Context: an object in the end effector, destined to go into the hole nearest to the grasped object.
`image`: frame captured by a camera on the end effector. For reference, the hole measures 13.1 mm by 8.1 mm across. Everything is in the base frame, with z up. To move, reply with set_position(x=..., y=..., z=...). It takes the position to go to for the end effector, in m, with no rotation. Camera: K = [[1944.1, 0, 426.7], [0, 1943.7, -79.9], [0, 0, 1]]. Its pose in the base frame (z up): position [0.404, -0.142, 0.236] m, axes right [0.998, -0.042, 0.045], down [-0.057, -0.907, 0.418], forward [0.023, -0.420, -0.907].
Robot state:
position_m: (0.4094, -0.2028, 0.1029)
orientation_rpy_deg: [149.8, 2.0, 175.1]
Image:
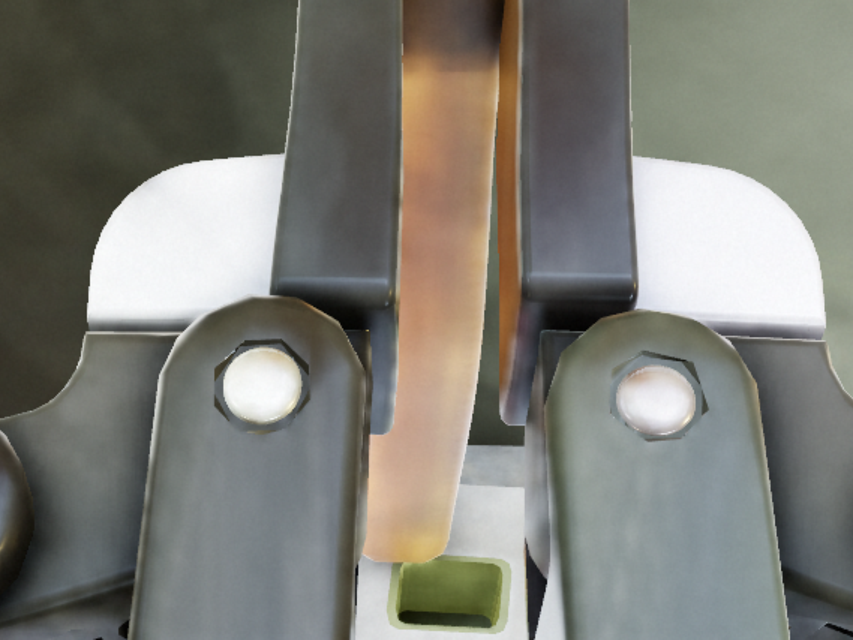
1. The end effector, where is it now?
(0.4094, -0.2028, 0.1029)
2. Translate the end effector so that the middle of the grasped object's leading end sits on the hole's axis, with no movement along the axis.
set_position(x=0.4150, y=-0.2060, z=0.1084)
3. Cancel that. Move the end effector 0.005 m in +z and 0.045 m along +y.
set_position(x=0.4094, y=-0.1578, z=0.1079)
